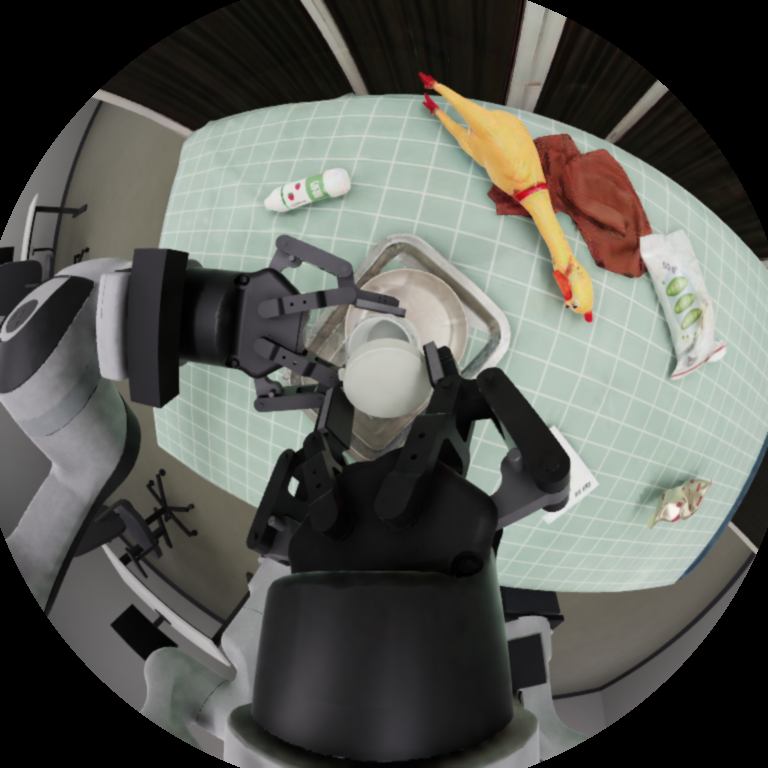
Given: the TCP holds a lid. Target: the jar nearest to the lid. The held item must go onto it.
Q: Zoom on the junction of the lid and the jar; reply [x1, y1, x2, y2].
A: [280, 260, 490, 470]
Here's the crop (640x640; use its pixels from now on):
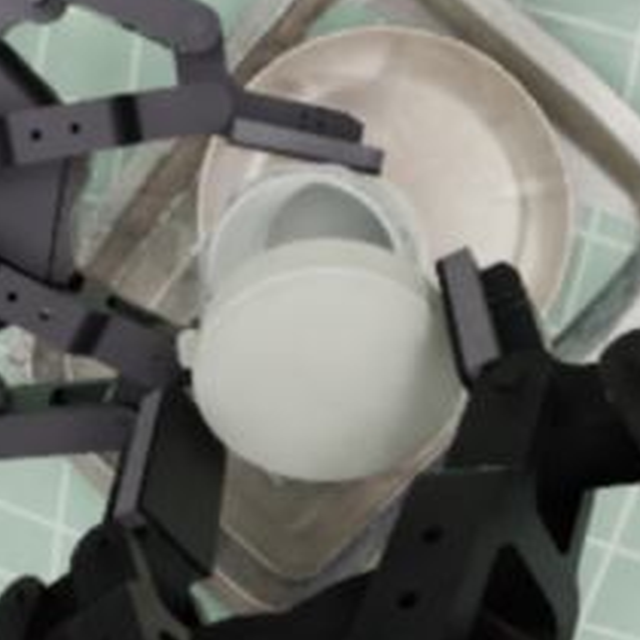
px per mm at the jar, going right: 4.4
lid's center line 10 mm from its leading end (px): [317, 381]
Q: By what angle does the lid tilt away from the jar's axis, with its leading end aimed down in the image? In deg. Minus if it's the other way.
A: -24
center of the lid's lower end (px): [317, 351]
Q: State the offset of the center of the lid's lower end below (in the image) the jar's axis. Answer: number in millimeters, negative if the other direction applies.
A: 13
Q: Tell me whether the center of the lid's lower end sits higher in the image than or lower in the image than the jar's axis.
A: lower
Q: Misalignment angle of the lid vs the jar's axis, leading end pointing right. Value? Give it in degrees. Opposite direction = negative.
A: -12
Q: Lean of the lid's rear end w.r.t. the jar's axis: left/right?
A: right
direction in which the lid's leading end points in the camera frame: [0.00, -0.61, 0.79]
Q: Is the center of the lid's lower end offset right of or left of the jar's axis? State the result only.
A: right
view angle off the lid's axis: 36°
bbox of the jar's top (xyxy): [205, 171, 406, 377]
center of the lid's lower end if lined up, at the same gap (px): [286, 285]
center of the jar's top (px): [303, 276]
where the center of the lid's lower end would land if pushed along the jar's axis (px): [331, 337]
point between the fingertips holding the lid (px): [322, 363]
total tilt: 27°
